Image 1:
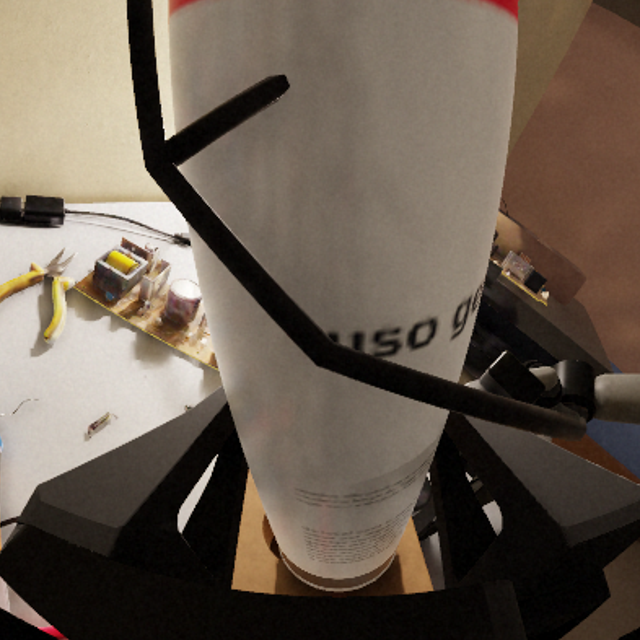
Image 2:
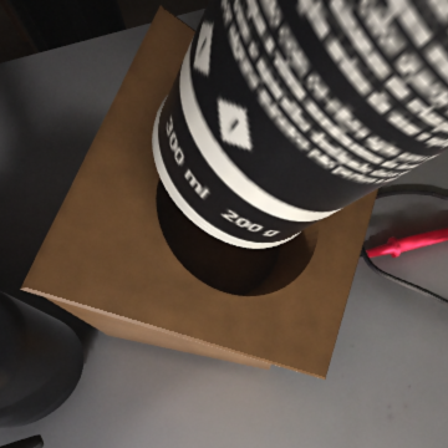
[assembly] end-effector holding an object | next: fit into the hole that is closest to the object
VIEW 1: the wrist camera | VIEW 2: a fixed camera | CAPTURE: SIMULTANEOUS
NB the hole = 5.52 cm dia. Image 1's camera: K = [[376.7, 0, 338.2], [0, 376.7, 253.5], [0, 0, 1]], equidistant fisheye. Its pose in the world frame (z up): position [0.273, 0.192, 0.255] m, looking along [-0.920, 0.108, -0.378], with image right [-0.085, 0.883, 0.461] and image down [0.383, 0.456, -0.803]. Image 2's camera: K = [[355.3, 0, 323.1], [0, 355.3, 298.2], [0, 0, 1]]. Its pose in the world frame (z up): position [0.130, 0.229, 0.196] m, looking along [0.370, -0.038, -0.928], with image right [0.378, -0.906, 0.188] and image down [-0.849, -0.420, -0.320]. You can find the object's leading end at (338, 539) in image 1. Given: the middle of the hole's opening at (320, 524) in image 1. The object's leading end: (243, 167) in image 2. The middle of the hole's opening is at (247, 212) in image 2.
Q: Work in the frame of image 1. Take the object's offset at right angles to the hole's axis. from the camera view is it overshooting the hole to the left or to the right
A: to the right
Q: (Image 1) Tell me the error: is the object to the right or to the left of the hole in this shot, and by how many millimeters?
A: To the right, 8 millimeters
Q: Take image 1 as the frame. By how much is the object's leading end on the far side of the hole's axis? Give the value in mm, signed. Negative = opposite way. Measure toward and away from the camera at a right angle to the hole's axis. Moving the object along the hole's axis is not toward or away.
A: -10
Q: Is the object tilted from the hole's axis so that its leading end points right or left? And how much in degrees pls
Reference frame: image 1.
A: 1.1° right
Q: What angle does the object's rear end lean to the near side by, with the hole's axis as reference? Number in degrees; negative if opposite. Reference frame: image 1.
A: 8.9
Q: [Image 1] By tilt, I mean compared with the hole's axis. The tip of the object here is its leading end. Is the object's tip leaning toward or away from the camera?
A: It's leaning away from the camera.
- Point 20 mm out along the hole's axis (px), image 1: (319, 503)
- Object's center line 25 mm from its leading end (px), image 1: (338, 519)
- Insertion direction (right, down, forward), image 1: [-0.03, 0.95, 0.31]
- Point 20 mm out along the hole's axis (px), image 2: (273, 195)
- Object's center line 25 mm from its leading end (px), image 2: (284, 123)
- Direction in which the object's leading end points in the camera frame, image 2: [-0.60, 0.16, 0.78]
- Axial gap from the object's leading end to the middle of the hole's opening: 4 mm
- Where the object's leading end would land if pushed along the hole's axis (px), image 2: (238, 171)
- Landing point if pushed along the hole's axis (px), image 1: (337, 542)
